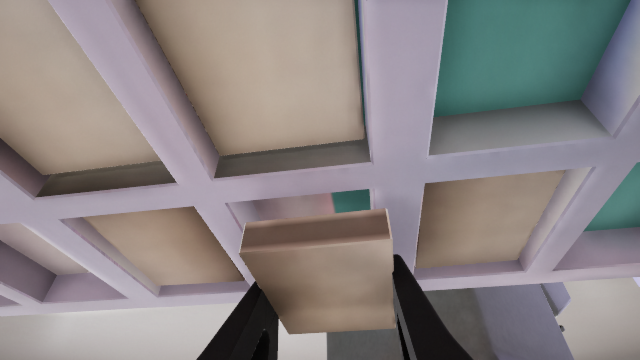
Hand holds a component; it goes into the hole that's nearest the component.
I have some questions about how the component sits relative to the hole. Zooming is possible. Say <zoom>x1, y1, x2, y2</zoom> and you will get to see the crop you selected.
<zoom>180, 40, 500, 360</zoom>
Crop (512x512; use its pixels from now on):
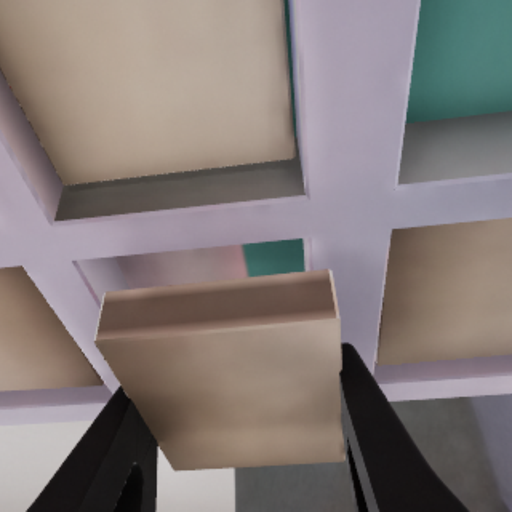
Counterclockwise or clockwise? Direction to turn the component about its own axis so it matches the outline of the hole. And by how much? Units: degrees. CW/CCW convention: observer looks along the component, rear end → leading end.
clockwise, 1.4°
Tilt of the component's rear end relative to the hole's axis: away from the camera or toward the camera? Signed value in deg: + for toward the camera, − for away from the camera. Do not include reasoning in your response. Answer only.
+3.5
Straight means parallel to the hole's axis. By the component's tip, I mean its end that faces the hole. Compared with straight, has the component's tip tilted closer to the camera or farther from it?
Farther from the camera.
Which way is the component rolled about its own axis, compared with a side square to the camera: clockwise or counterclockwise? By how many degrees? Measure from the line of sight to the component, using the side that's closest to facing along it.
counterclockwise, 8.4°
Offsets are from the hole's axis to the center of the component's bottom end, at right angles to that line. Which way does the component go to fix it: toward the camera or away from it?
Away from the camera, 1.8 mm.
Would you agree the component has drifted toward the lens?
Yes
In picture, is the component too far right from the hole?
Yes
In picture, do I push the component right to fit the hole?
No
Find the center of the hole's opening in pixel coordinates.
(215, 334)
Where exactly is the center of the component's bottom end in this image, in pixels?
(238, 363)
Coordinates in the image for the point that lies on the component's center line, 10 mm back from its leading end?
(239, 412)
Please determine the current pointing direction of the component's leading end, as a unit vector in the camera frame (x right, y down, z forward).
[0.01, -0.71, 0.71]
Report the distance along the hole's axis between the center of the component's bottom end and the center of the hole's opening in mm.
7.4 mm
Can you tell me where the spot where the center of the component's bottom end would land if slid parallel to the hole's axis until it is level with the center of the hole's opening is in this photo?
(237, 329)
